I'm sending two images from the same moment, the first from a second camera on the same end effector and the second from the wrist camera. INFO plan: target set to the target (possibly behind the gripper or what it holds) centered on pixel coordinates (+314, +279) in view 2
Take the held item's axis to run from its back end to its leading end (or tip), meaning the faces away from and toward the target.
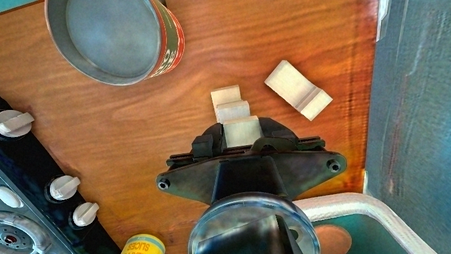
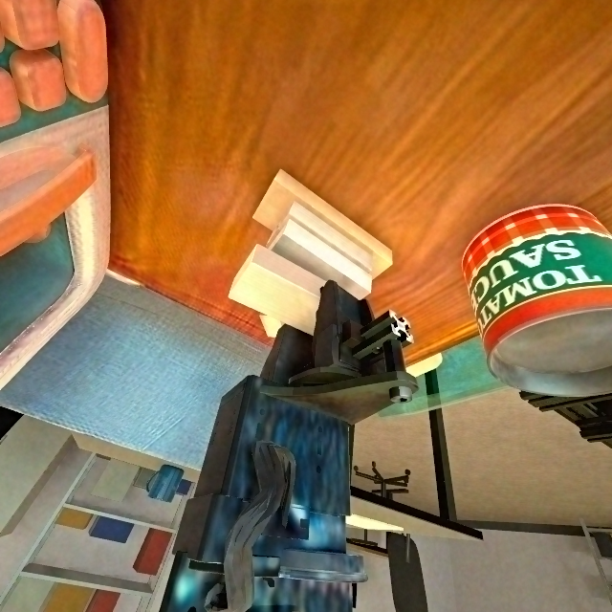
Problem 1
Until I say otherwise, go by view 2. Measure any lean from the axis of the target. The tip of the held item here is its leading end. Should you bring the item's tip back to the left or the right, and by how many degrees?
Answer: The right, 7°
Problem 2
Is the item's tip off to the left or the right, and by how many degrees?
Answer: The left, 7°
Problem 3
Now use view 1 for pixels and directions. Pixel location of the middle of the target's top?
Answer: (238, 136)
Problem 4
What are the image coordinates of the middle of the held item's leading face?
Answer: (245, 148)
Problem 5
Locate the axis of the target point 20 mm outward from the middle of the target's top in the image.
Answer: (239, 146)
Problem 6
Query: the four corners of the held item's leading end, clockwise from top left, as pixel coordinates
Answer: (224, 120), (256, 115), (264, 174), (234, 178)
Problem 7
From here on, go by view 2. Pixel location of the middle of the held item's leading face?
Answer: (294, 287)
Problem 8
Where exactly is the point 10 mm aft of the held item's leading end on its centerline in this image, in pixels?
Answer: (292, 300)
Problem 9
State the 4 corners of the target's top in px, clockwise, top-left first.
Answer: (283, 232), (372, 292), (339, 315), (258, 266)
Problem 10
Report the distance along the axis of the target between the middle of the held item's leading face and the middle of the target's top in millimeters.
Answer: 10 mm
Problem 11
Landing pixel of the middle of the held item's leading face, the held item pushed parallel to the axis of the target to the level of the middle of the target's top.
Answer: (298, 275)
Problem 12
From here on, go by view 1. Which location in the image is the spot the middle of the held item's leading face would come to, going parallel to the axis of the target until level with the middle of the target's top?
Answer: (244, 143)
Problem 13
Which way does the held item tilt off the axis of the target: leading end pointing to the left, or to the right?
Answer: right
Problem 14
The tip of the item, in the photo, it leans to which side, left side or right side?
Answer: right
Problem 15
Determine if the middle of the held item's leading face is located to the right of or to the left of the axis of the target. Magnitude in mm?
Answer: right, 4 mm
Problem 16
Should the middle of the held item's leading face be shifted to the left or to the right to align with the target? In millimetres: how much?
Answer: left, 4 mm
